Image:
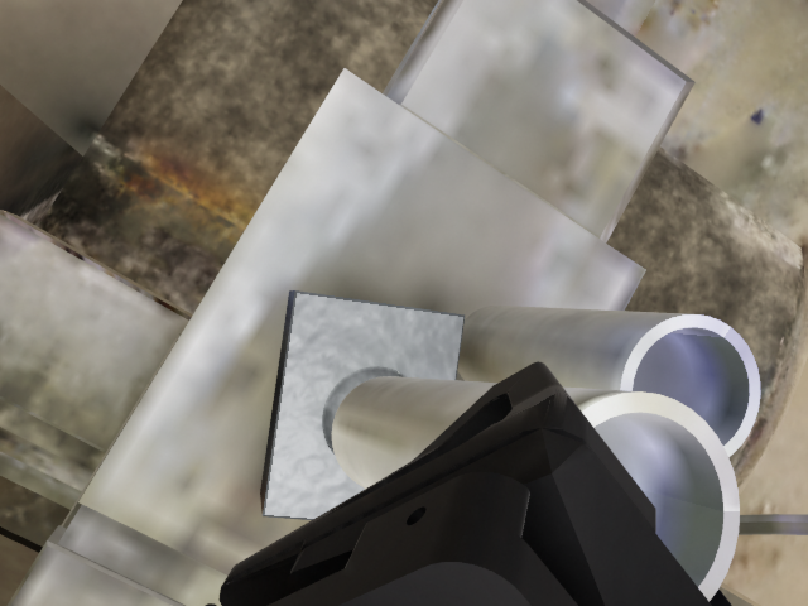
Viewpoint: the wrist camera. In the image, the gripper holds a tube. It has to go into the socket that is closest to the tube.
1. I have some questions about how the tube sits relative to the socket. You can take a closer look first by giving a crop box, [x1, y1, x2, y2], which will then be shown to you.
[230, 300, 470, 540]
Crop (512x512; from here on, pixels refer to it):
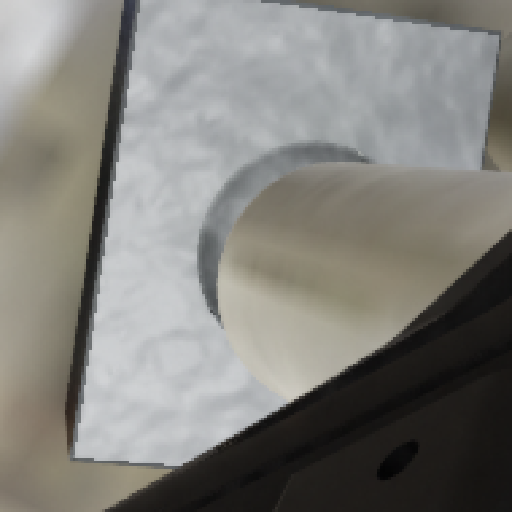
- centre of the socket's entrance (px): (309, 253)
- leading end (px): (336, 283)
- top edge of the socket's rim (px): (309, 140)
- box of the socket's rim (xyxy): [197, 141, 419, 366]
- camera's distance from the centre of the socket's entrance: 32.8 cm
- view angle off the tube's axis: 17°
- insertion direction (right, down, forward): [-0.22, -0.01, 0.98]
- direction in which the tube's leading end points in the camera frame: [-0.31, 0.08, 0.95]
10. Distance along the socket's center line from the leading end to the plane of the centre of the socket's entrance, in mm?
Hard to tell from nearly end-on: about 7 to 41 mm. A side view would settle it.
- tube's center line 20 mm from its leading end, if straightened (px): (358, 304)
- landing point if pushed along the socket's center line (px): (308, 257)
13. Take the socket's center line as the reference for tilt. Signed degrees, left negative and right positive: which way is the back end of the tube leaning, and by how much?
+5°
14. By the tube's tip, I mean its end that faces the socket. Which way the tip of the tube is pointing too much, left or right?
It points too much to the left.
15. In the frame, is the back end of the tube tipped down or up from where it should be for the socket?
up
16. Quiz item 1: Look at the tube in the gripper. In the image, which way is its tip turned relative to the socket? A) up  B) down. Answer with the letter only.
B
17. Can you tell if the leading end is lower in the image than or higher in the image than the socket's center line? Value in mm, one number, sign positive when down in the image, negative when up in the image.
0.7
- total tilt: 7°
